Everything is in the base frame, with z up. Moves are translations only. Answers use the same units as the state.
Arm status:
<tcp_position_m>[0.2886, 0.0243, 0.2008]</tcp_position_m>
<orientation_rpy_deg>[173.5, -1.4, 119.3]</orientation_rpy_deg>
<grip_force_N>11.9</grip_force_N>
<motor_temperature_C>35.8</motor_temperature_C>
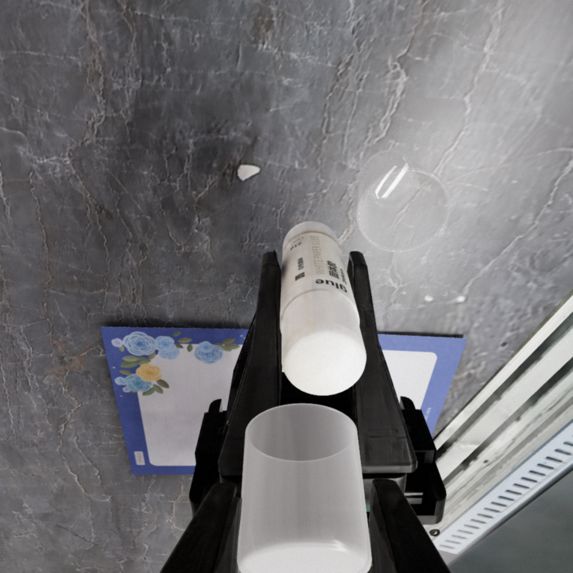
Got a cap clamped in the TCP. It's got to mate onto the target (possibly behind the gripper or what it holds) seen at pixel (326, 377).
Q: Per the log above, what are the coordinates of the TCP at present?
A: [0.2886, 0.0243, 0.2008]
